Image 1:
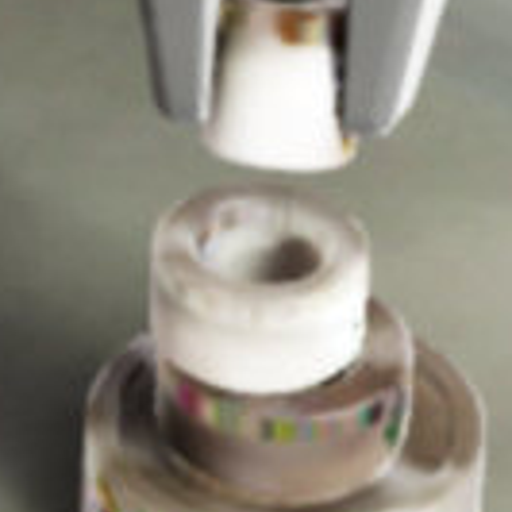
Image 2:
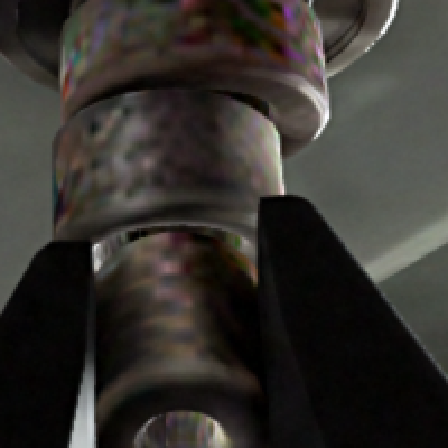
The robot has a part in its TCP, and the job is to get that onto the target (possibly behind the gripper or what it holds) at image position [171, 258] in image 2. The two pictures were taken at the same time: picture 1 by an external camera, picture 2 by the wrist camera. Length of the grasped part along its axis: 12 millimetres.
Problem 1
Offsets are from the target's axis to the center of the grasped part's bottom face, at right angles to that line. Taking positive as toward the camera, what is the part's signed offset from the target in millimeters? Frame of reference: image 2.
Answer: +5 mm
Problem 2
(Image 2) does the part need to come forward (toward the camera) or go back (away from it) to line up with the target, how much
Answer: back, 5 mm
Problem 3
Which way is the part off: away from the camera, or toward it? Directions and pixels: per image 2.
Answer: toward
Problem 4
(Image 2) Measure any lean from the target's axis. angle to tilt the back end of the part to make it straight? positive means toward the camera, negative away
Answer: -25°
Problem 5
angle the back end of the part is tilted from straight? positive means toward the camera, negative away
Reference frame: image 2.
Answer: +25°
